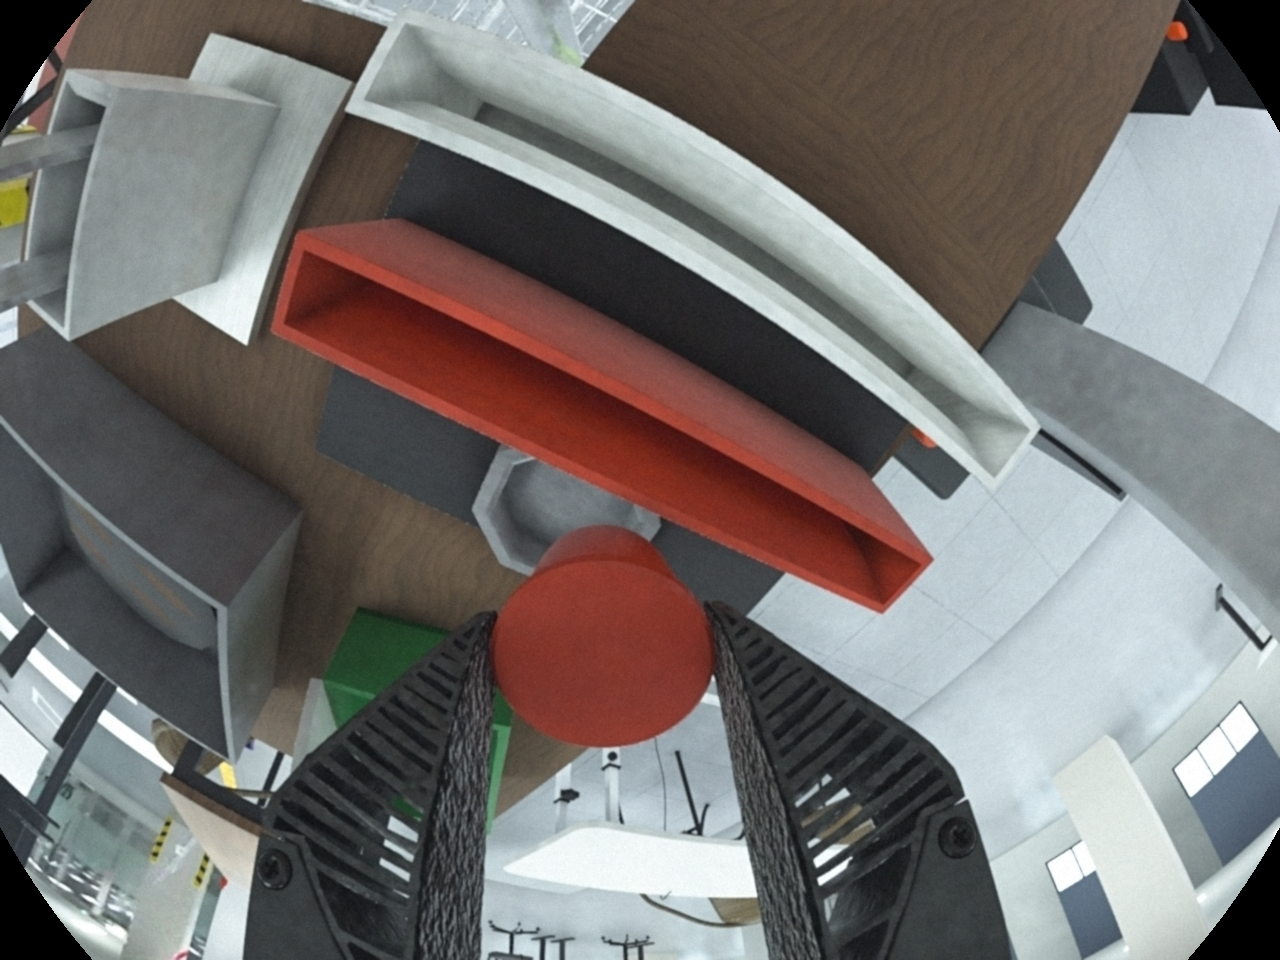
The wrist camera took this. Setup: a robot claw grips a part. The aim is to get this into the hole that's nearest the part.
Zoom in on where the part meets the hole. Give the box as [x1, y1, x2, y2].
[280, 250, 870, 840]
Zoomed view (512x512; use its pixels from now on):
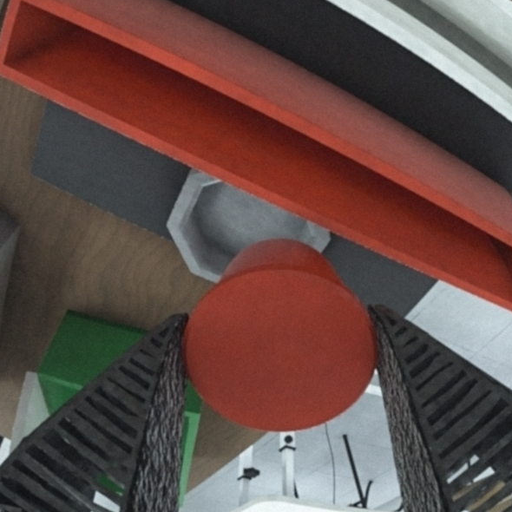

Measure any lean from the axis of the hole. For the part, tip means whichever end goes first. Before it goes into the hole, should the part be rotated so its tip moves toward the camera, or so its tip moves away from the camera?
It should be rotated so its tip moves toward the camera.

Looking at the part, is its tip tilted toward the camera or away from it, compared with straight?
away

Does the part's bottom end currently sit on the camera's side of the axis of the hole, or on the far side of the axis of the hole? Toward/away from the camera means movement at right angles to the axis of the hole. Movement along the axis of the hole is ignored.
camera's side

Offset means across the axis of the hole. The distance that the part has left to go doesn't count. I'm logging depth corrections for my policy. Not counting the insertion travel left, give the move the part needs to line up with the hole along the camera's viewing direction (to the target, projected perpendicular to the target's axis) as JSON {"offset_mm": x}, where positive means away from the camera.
{"offset_mm": 7}

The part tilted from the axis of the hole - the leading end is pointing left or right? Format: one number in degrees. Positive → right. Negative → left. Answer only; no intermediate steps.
1
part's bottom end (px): [280, 294]
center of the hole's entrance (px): [247, 233]
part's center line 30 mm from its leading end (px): [280, 352]
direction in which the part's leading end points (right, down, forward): [-0.07, -0.21, 0.98]
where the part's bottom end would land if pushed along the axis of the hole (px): [281, 219]
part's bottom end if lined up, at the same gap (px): [237, 308]
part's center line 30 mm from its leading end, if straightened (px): [279, 384]
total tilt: 18°
